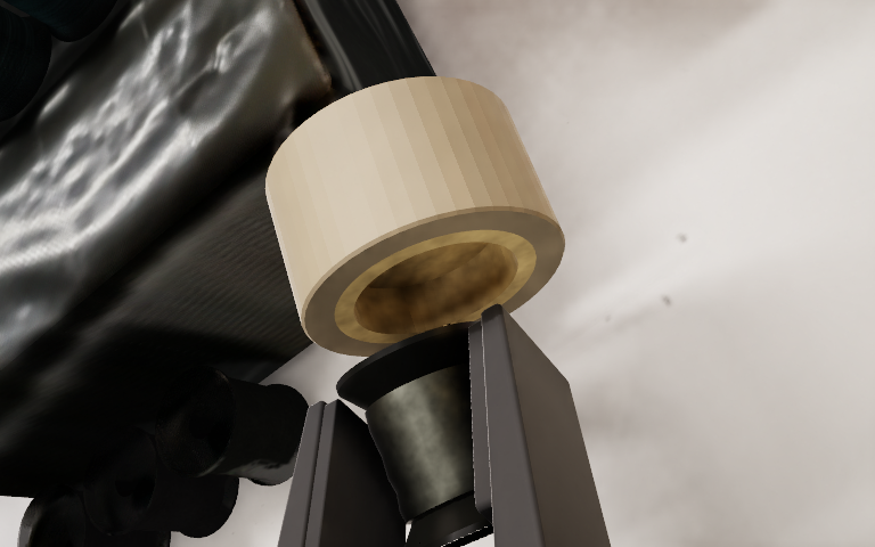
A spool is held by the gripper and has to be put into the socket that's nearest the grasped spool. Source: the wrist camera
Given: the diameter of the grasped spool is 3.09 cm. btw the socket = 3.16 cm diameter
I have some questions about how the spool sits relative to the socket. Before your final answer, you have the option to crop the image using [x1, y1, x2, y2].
[150, 147, 550, 547]
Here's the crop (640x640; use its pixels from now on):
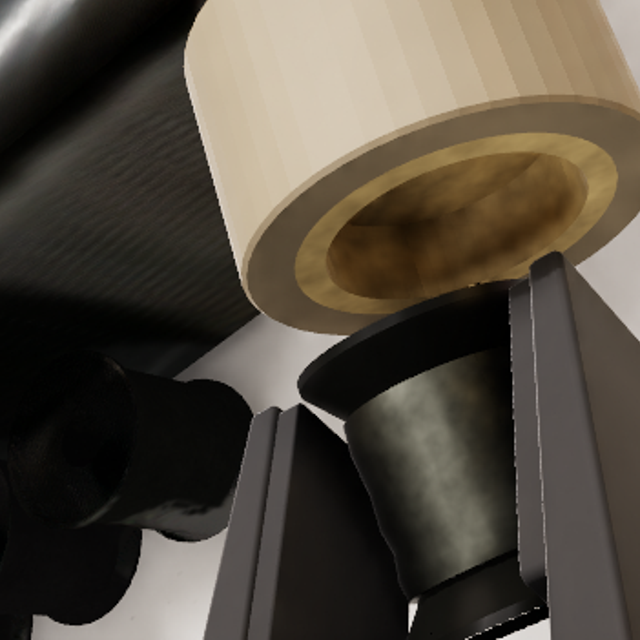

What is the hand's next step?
Swing the spool's back end 3° to the left and 9° nearer to the camera, pivoting on its leading end. Move the spool 8.2 mm to the right and 8.3 mm nearer to the camera. Then guide it straight in.

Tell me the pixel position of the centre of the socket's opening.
x=458, y=230

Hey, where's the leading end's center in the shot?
x=421, y=339

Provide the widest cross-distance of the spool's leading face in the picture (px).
265 px

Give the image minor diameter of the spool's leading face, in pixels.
65 px

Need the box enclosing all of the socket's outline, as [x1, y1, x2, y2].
[325, 152, 588, 299]

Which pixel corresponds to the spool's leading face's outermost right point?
x=543, y=289

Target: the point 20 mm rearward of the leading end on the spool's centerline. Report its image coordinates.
x=485, y=498

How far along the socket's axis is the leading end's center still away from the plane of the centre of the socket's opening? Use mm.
7.8 mm

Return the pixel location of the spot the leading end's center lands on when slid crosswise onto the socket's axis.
x=479, y=289

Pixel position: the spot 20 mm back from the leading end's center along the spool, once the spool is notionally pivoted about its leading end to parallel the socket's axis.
x=474, y=497

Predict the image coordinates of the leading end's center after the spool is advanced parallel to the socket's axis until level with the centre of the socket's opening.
x=402, y=282

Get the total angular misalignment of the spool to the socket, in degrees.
9°
